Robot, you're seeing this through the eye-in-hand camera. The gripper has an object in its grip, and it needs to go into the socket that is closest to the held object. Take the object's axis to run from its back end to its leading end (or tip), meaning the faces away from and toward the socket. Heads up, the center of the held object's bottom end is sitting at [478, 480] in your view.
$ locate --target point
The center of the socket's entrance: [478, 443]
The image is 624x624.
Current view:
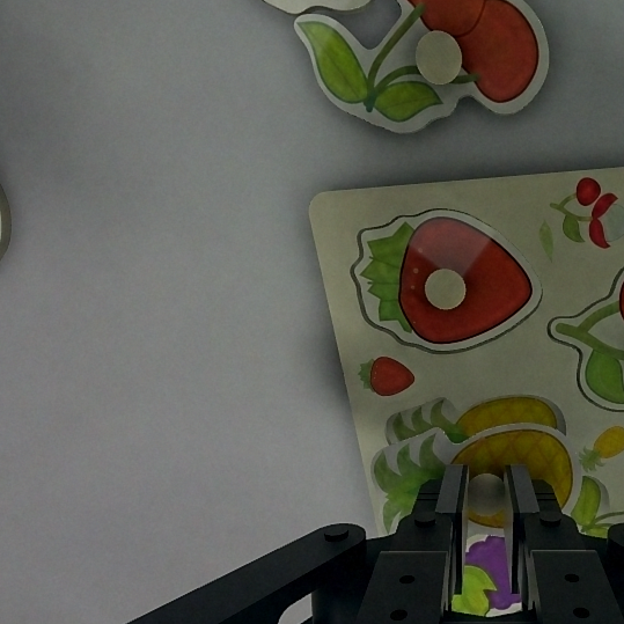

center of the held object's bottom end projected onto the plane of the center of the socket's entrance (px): [478, 439]
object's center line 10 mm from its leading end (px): [478, 485]
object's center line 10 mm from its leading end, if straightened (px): [479, 497]
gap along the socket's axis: 29 mm

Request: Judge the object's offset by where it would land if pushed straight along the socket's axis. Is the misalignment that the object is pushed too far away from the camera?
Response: No

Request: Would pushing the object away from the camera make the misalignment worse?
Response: No
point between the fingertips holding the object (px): [486, 502]

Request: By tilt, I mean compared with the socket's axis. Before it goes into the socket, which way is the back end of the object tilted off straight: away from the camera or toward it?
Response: The back end is tilted 23.1° toward the camera.

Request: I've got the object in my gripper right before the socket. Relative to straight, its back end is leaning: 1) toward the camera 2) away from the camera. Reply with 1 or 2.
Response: 1
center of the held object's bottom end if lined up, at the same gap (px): [479, 485]
